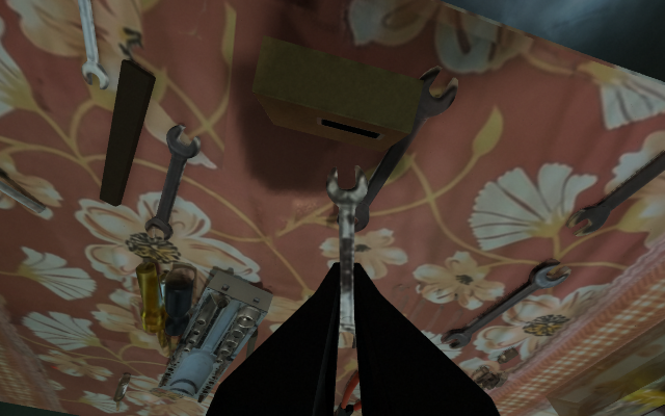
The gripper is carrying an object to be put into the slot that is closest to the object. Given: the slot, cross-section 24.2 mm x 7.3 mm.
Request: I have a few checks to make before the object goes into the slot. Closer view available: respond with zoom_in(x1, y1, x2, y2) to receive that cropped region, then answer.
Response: zoom_in(220, 100, 480, 360)
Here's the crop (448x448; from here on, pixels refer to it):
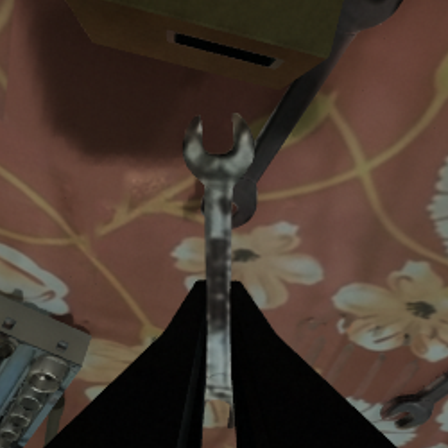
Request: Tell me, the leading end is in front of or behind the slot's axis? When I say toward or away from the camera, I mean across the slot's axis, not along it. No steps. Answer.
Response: Behind
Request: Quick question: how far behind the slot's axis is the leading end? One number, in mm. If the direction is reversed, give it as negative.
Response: +10.6
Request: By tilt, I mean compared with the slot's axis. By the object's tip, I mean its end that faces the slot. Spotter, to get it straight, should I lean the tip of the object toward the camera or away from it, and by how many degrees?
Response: Away from the camera, 11°
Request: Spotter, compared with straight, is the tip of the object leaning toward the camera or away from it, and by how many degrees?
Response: Toward the camera, 11°
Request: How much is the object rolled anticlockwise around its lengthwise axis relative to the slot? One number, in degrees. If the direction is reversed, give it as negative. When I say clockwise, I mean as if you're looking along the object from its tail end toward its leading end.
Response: +7
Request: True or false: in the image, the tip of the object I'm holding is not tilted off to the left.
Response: False
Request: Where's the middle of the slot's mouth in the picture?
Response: (224, 50)
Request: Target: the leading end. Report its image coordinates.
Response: (218, 113)
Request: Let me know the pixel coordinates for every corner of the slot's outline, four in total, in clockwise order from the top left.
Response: (174, 32), (276, 59), (268, 67), (174, 42)
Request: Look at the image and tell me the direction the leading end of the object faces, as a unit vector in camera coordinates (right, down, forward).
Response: [-0.01, -0.97, -0.23]
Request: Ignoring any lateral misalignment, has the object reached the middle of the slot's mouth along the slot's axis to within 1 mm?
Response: No
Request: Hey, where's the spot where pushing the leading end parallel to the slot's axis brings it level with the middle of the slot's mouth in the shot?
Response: (229, 65)
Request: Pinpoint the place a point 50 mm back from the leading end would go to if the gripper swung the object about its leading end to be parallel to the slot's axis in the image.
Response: (175, 292)
